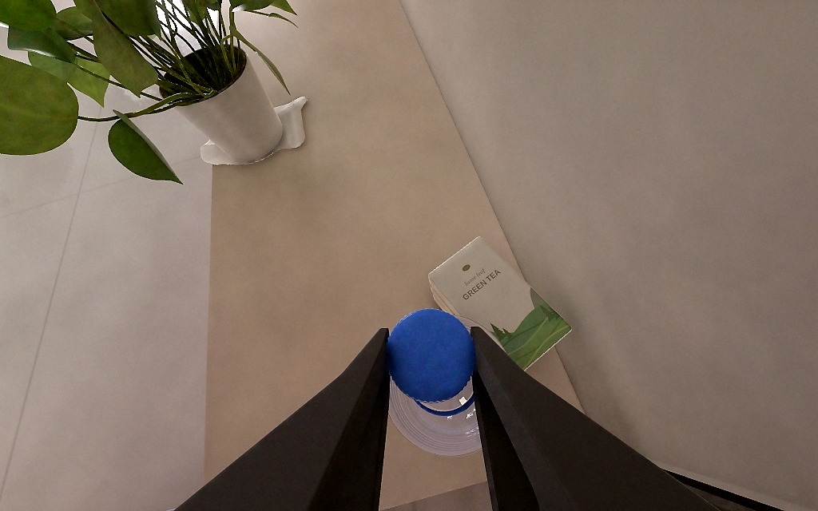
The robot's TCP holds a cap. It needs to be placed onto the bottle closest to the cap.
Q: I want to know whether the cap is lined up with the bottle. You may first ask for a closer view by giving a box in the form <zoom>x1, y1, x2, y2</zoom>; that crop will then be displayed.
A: <zoom>340, 250, 540, 450</zoom>
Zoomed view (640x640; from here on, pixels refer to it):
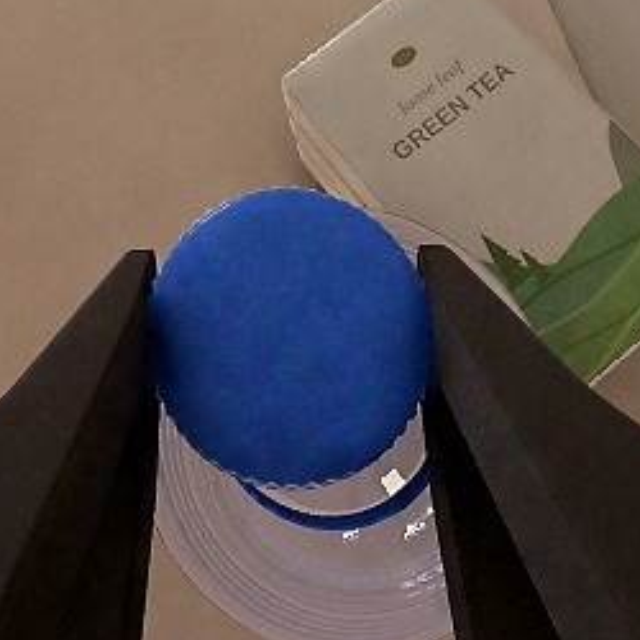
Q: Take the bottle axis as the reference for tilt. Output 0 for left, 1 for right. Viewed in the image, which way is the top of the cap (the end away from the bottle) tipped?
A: 1
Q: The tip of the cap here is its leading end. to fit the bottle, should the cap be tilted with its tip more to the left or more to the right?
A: right
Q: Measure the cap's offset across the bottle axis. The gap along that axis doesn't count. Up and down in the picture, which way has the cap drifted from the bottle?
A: Up
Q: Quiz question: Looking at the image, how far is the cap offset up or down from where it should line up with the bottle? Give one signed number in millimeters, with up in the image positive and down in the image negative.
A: +4.6 mm
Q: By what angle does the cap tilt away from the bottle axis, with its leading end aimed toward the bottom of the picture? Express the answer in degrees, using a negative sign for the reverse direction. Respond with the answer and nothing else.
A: -1
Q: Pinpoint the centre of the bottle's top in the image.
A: (324, 390)
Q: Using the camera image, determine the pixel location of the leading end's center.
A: (287, 341)
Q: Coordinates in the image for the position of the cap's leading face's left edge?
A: (152, 342)
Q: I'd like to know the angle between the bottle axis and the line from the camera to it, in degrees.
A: 5
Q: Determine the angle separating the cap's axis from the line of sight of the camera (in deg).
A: 6
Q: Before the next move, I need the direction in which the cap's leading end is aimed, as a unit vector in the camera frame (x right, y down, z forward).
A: [0.05, 0.40, 0.92]
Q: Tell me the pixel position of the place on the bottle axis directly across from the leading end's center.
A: (321, 385)
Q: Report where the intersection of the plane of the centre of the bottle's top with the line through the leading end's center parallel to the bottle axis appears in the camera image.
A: (292, 348)
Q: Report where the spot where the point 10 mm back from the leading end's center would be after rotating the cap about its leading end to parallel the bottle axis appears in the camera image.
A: (279, 329)
